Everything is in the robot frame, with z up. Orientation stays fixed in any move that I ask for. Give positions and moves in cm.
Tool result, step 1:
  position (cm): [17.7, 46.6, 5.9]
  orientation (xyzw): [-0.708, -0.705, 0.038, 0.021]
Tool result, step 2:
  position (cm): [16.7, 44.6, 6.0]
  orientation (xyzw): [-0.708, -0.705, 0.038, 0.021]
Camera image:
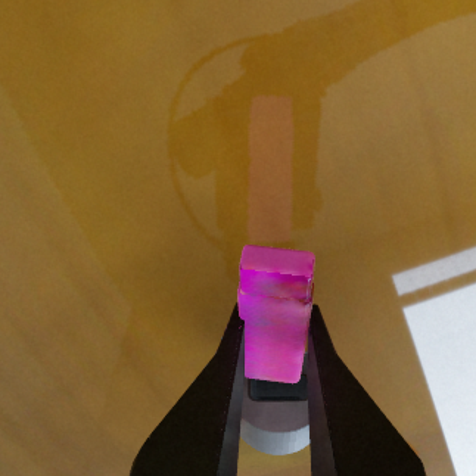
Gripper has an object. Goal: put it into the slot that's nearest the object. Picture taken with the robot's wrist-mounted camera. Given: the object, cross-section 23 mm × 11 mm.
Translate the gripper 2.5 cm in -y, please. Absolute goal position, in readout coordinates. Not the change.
[16.7, 42.1, 6.0]
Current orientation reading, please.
[-0.708, -0.705, 0.038, 0.021]
